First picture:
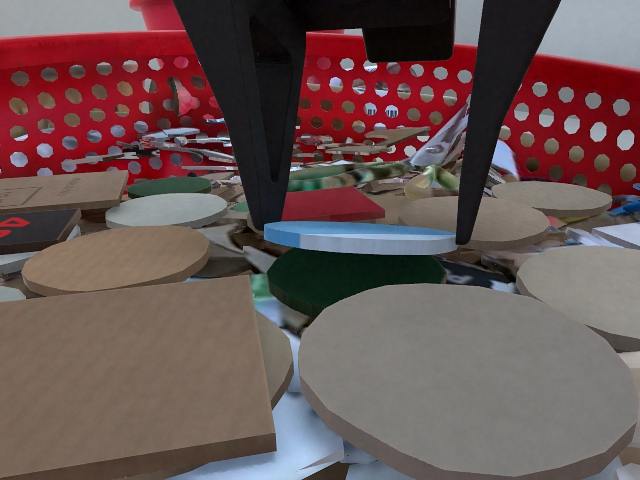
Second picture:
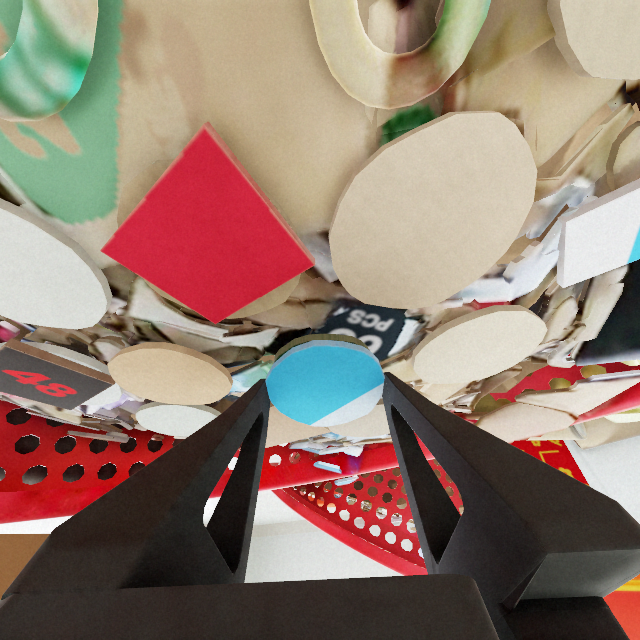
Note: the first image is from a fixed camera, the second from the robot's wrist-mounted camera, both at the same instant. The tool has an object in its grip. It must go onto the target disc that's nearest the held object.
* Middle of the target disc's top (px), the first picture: (356, 267)
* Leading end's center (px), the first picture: (357, 241)
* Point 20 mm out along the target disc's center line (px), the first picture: (357, 202)
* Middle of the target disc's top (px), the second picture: (324, 371)
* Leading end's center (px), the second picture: (325, 384)
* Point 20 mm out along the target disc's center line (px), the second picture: (326, 409)
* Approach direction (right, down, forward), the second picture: [-0.05, -0.72, 0.69]
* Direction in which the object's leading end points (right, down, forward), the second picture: [-0.03, -0.52, 0.85]
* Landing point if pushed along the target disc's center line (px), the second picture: (324, 370)
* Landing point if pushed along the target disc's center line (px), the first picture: (357, 266)
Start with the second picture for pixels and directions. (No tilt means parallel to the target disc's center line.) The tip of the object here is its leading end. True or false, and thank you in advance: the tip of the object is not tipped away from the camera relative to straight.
False
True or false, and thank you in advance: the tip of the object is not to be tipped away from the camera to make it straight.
True
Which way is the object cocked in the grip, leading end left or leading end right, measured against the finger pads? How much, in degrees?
Unclear from this view: probably between 9° left and 23° right. I'd look again from closer, or from another side.
